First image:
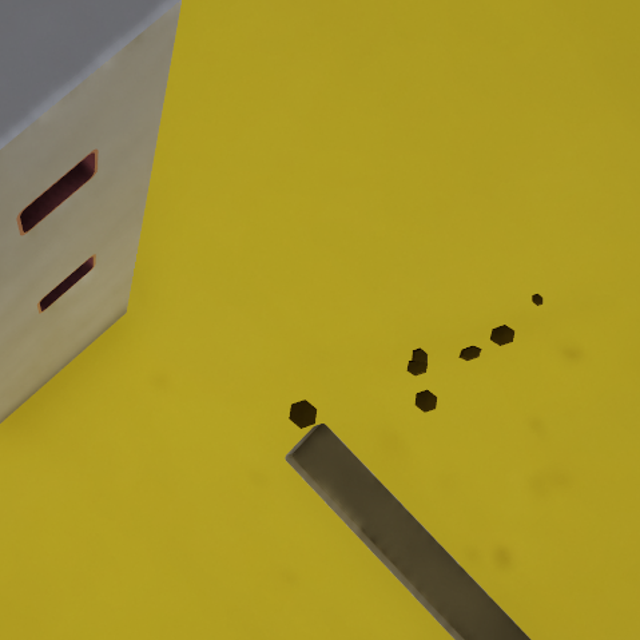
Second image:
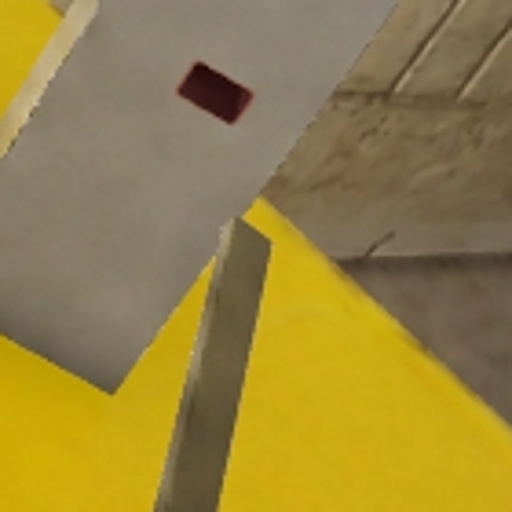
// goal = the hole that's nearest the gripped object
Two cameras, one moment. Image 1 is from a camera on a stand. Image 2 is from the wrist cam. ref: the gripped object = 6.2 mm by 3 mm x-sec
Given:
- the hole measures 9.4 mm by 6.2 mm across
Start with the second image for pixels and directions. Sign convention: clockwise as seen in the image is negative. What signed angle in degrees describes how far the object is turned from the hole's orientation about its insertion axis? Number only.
-9

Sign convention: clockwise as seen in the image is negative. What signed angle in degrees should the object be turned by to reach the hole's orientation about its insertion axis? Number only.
9

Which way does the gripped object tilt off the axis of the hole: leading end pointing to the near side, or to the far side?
Near side

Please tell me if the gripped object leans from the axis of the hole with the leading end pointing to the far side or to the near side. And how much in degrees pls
Near side, 5 deg

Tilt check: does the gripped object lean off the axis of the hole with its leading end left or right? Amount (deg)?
Right, 1 deg

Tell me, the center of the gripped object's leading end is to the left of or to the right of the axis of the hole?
Right

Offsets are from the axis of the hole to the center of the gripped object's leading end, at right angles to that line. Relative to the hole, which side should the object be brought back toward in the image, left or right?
Left
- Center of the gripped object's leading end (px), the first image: (303, 439)
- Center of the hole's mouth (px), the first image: (67, 284)
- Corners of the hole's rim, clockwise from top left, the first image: (39, 301), (93, 254), (93, 268), (41, 312)
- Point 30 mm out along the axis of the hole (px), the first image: (224, 455)
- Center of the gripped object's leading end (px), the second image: (248, 233)
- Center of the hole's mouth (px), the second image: (215, 93)
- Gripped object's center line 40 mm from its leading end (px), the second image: (197, 458)
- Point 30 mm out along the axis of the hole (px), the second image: (185, 203)
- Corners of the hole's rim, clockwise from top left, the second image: (197, 60), (254, 93), (232, 125), (175, 92)
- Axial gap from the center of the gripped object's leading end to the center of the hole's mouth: 35 mm
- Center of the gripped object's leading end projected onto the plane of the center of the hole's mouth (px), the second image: (275, 102)
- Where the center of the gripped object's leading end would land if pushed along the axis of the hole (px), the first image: (111, 238)
